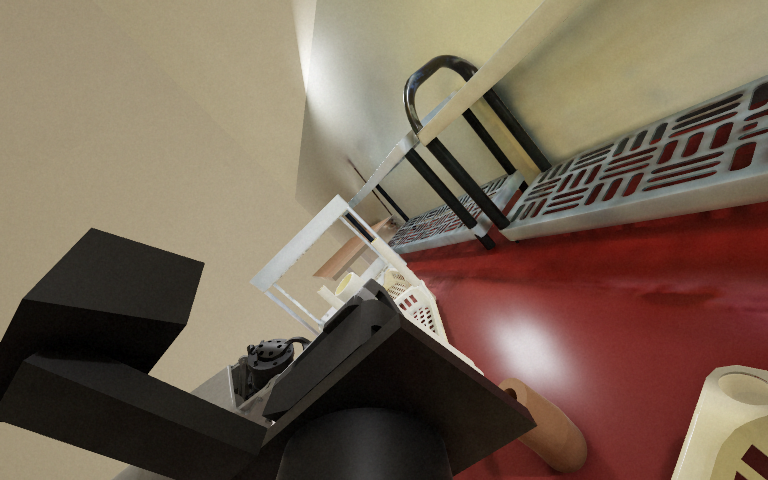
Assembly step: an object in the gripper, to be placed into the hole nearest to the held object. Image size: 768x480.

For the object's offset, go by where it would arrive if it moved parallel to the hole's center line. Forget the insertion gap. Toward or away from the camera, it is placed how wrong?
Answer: Too far away from the camera
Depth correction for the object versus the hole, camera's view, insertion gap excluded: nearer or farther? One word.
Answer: nearer
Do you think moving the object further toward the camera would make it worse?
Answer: No
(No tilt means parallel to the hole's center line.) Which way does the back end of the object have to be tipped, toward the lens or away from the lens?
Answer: Away from the lens
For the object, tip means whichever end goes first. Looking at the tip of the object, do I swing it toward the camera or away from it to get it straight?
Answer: Toward
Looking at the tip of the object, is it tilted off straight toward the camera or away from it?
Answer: Away
